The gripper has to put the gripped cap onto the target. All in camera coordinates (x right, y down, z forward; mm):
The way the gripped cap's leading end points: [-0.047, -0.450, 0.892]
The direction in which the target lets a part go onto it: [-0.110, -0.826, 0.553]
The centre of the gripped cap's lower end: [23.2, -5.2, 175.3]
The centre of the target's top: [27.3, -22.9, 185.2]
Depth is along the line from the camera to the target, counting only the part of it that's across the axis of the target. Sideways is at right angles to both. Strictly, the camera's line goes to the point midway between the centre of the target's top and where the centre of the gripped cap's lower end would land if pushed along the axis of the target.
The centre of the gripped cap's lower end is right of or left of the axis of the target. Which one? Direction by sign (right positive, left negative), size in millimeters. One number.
-6.5
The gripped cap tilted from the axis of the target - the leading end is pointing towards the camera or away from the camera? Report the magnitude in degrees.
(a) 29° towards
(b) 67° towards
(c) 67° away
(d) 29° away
d
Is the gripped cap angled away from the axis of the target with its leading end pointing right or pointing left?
Left
